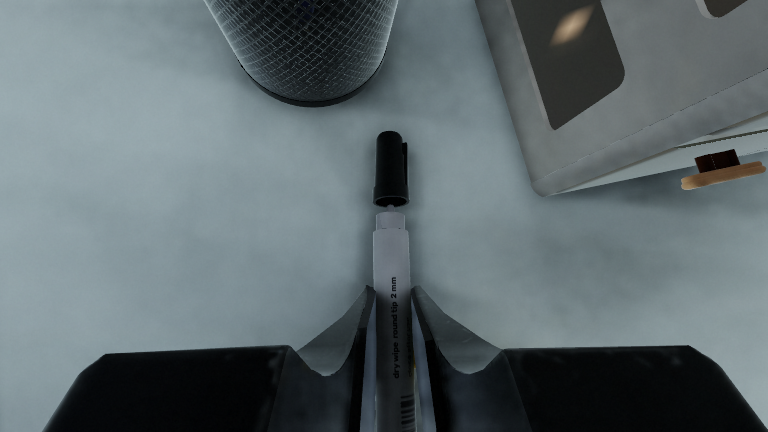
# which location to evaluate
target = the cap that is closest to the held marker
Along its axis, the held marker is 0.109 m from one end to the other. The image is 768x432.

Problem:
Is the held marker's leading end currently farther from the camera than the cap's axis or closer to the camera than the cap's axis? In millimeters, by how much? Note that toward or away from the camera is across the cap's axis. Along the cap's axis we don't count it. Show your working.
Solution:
Leading end at [390, 204], cap at [391, 202]
Gap along the axis ≈ 0.7 mm
Pushed straight in, it lands at [390, 203]
Its miss has a component of 1.1 px farther from the camera
Scale that way ≈ 0.72 px/mm
Offset = 1.1 / 0.72 = 1.5 mm
=> 1.5 mm farther

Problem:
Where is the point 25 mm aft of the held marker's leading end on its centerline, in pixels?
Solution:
[392, 259]

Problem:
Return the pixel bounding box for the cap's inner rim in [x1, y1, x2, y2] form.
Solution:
[375, 196, 406, 206]

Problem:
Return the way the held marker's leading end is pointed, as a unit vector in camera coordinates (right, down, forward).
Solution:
[-0.02, -0.96, 0.29]

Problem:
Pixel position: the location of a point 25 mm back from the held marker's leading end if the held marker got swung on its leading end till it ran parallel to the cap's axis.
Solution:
[392, 259]

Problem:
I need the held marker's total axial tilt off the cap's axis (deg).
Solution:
0
